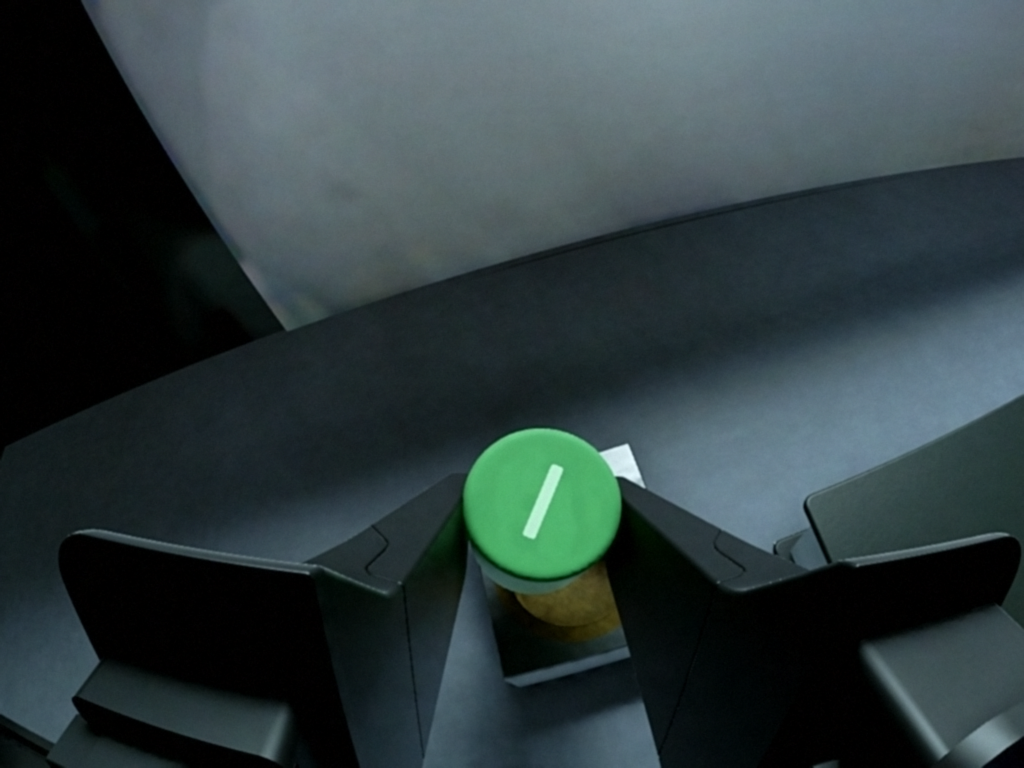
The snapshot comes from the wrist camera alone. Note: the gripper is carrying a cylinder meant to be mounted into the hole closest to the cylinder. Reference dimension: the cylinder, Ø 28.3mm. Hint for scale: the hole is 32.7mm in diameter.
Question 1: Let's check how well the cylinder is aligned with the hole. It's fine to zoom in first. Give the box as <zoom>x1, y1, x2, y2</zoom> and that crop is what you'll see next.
<zoom>450, 420, 730, 700</zoom>
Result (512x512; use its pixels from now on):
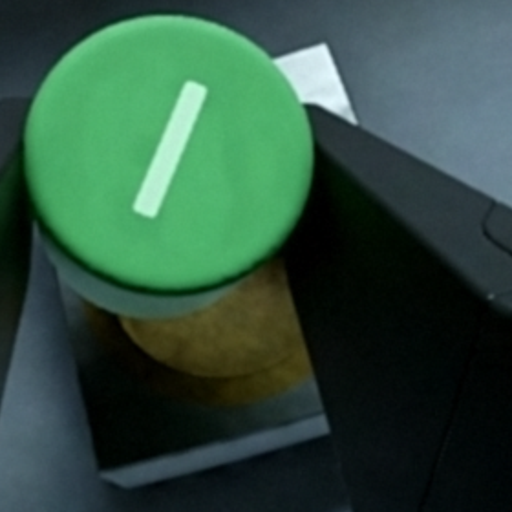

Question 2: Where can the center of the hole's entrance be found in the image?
x=223, y=263

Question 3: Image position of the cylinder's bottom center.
x=151, y=205

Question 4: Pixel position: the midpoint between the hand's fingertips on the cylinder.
x=143, y=144

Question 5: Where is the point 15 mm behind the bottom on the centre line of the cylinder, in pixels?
x=160, y=179

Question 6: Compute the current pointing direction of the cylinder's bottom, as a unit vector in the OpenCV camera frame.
[-0.03, 0.46, 0.89]

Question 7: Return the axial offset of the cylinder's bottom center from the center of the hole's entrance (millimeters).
18.9

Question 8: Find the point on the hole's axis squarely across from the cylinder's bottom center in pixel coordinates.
x=208, y=216

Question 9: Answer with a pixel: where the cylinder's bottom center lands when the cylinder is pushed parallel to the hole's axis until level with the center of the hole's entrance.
x=173, y=253

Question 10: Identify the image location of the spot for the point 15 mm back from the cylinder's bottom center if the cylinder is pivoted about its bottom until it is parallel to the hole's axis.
x=129, y=157

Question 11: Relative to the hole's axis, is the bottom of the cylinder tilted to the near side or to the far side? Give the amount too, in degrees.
14° to the far side

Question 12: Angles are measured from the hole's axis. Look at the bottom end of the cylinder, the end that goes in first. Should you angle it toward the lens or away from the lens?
toward

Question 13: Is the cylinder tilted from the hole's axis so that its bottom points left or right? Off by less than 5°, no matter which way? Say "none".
left

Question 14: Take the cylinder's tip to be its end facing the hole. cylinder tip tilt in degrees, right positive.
-9

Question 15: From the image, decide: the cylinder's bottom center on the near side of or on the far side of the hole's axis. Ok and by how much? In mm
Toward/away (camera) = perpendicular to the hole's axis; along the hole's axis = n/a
4.0 mm to the far side
